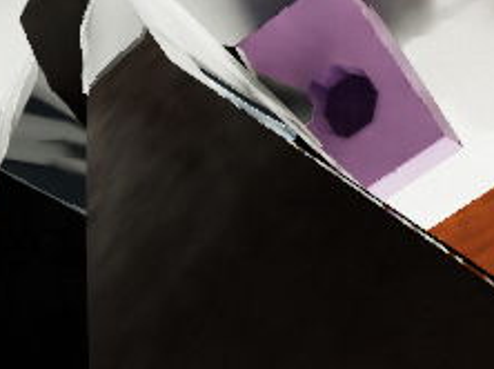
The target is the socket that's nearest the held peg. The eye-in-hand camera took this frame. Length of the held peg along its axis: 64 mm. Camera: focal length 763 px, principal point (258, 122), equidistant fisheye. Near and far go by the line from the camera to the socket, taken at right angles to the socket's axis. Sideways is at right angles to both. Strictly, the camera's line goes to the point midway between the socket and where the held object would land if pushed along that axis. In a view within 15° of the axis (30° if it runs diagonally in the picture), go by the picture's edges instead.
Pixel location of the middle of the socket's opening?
(341, 100)
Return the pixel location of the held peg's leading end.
(302, 112)
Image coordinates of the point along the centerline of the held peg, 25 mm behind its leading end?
(234, 90)
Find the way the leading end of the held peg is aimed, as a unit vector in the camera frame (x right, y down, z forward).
[0.45, 0.12, 0.89]
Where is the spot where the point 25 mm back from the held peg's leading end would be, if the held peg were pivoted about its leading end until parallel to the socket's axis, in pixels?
(250, 96)
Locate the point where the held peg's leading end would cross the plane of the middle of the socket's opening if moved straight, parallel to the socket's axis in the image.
(305, 113)
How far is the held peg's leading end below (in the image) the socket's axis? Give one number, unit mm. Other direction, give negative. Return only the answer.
4
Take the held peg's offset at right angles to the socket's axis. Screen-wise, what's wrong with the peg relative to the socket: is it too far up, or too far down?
It's too far down on the screen.
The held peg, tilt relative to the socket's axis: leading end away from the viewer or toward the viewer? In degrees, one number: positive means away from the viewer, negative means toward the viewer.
-6
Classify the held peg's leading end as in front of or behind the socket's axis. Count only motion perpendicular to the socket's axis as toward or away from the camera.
behind
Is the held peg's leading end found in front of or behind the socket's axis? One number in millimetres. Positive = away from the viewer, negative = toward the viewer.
5
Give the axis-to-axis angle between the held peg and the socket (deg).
6
